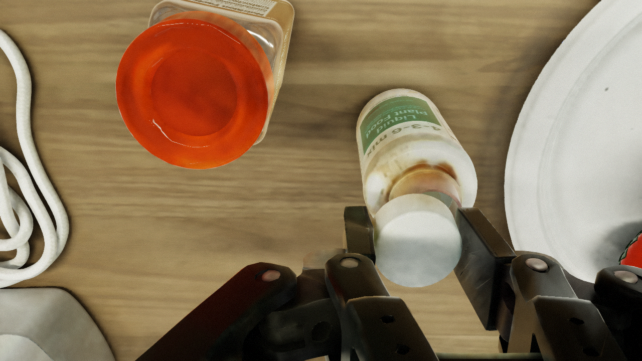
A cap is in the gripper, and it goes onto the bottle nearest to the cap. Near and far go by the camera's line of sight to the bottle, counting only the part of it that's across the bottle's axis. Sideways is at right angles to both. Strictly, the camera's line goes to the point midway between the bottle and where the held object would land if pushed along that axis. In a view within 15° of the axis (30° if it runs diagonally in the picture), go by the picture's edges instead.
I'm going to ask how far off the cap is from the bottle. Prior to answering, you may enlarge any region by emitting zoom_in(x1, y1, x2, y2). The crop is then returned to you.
zoom_in(310, 150, 500, 340)
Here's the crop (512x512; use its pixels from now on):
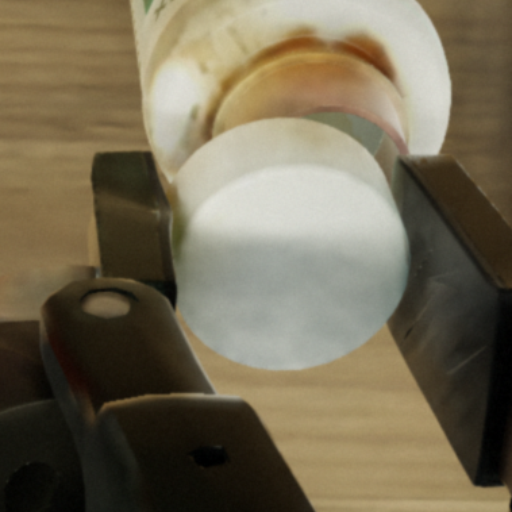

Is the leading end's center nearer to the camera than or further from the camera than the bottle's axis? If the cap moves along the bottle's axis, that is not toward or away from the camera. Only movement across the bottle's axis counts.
Nearer

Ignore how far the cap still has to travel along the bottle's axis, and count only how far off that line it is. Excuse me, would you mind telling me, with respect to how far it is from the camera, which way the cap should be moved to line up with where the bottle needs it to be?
Farther from the camera

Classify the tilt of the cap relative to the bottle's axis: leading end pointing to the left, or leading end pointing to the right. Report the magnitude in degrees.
Left, 1°

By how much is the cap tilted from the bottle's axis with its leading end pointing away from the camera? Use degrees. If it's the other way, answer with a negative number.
-1
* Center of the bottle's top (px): x=325, y=183
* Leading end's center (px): x=274, y=220
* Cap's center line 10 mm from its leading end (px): x=289, y=266
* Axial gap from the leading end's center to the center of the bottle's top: 13 mm
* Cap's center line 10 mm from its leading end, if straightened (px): x=287, y=265
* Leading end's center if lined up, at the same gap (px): x=345, y=237
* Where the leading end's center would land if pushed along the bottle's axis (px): x=259, y=167
